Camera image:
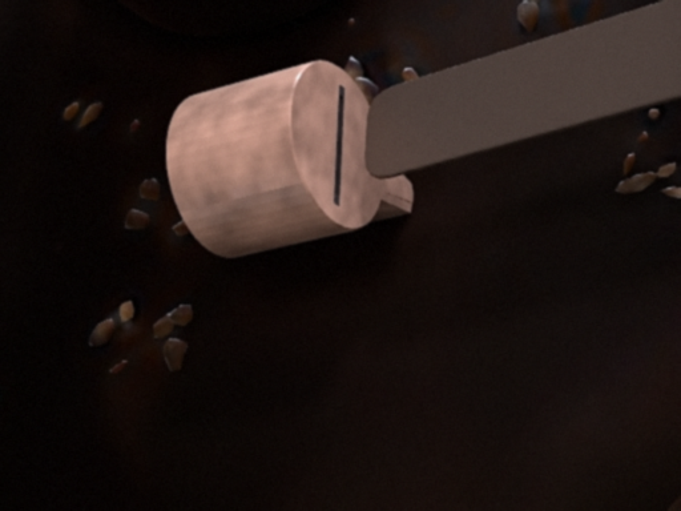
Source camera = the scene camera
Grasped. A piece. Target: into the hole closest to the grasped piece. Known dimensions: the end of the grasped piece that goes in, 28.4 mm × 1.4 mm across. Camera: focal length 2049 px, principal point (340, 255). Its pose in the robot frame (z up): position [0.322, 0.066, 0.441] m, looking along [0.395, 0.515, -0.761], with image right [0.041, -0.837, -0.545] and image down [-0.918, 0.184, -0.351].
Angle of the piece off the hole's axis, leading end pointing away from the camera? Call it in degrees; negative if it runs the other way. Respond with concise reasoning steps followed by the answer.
If it were straight, the piece would be seen about 60° from end-on
It's seen about 63° from end-on
Its tail end leans 63 - 60 = 3° further from the camera, so its leading end points nearer to the camera
So: -3
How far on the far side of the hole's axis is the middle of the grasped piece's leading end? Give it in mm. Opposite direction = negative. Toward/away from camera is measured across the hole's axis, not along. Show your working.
Leading end at (366, 138), hole at (339, 144)
Gap along the axis ≈ 8.9 mm
Pushed straight in, it lands at (338, 145)
Its miss has a component of 1.3 px nearer to the camera
Scale that way ≈ 1.91 px/mm
Offset = 1.3 / 1.91 = 0.7 mm
So: -0.7
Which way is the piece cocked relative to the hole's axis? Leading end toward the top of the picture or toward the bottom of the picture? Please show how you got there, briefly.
Leading end at (366, 138)
50 mm back along its center line: (536, 88)
If it were straight, that would be at (535, 95)
The difference has a component of 7.0 px toward the top of the picture
At about 4.0 px/mm, that's 7.0 / 4.0 = 1.8 mm
Its tail end leans asin(1.8 / 50) = 2° that way, so its leading end points toward the bottom of the picture
So: Down
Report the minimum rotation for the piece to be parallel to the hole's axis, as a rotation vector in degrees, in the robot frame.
[-1, 0, -3]
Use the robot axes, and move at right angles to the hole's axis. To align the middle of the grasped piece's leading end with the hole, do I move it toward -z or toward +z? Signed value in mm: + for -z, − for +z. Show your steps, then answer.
Move toward the bottom of the picture ≈ -0.2 mm, along [-0.86, 0.00, -0.51]
Move further from the camera ≈ 0.7 mm, along [0.51, 0.00, -0.86]
z: -0.2 × -0.51 + 0.7 × -0.86 = -0.5 mm
So: 0.5
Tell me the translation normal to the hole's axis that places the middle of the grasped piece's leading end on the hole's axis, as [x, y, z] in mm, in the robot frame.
[0.5, 0.0, -0.5]
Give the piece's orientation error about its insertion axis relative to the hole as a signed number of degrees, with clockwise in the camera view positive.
6°
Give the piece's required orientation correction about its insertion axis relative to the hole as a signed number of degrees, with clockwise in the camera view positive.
-6°
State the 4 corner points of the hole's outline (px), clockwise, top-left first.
(339, 94), (343, 97), (339, 196), (334, 193)
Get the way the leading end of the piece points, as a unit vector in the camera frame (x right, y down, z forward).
[-0.85, 0.22, 0.48]
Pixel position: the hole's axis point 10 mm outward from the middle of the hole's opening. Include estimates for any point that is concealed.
(371, 136)
